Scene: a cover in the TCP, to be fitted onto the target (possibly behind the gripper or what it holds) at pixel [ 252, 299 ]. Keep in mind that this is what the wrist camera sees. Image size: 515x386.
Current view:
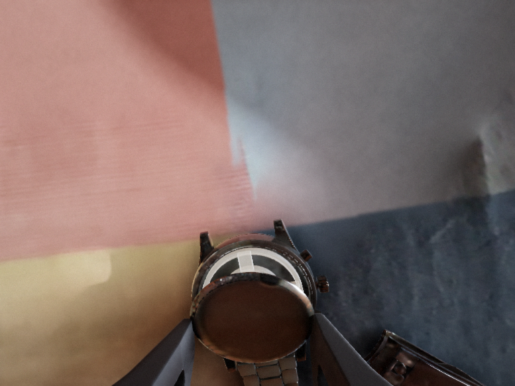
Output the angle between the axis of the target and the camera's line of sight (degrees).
26 degrees
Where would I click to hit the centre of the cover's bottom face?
(252, 318)
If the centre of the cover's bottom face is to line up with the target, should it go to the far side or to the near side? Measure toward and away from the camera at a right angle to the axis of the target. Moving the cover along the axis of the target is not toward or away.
near side
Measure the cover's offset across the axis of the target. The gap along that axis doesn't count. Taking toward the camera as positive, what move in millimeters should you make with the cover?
1.0 mm
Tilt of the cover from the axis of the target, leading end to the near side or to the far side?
near side
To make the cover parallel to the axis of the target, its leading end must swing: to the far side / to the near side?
far side
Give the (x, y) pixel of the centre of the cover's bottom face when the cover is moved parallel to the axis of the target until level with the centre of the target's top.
(252, 302)
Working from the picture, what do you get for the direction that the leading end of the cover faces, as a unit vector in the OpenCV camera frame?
[0.02, -0.46, 0.89]
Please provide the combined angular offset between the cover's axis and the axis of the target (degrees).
18 degrees
